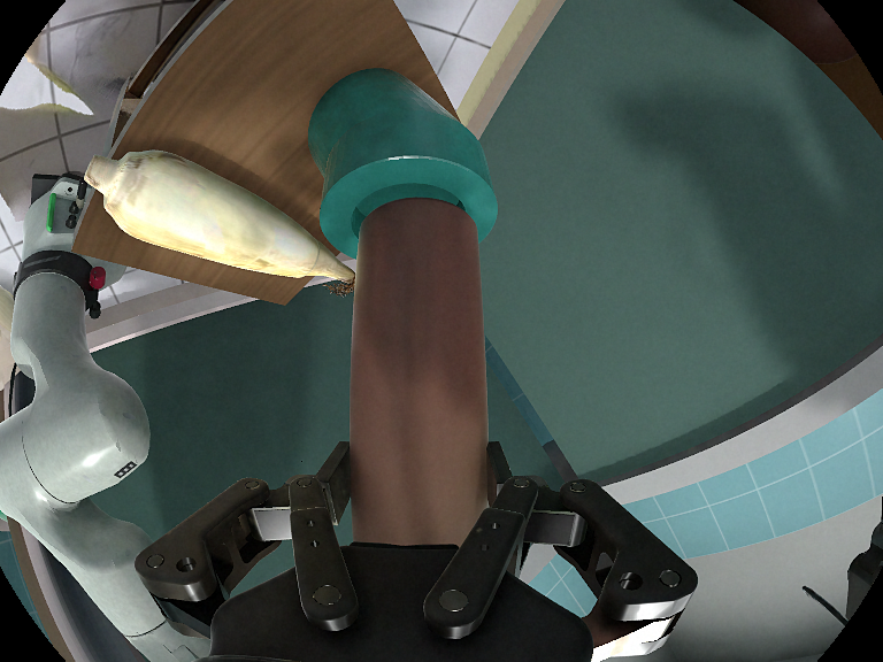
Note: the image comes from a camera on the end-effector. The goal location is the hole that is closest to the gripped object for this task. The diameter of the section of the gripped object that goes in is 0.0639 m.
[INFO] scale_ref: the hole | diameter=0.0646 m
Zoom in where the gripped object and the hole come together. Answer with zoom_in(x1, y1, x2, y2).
zoom_in(70, 110, 620, 660)
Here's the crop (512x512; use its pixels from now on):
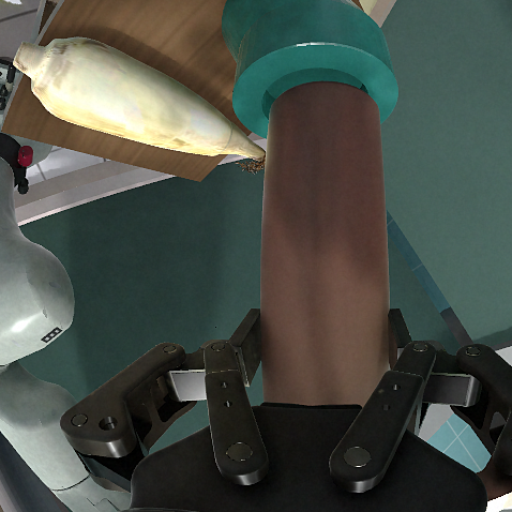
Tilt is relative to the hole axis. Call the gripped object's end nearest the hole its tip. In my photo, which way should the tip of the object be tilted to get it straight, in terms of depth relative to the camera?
Away from the camera
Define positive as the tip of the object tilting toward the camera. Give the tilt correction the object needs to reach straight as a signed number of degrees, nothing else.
-5
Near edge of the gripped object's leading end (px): [322, 79]
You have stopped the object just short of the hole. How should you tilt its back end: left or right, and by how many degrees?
Right, 4°
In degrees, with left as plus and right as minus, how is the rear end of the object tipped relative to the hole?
+4°
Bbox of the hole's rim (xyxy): [261, 67, 369, 134]
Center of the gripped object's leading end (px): [324, 111]
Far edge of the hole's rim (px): [318, 134]
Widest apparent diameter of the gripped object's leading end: 105 px
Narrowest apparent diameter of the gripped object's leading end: 55 px
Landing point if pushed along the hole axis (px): [323, 103]
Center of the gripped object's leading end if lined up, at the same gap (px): [316, 113]
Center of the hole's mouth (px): [315, 105]
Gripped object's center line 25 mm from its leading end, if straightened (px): [327, 147]
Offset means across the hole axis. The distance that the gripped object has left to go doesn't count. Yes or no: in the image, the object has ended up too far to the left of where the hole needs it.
No
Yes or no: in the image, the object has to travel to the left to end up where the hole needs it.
Yes
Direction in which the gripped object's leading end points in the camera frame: [-0.02, -0.97, 0.26]
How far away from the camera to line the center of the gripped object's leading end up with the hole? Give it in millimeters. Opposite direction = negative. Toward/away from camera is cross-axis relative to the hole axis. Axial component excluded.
0.9
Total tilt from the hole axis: 6°
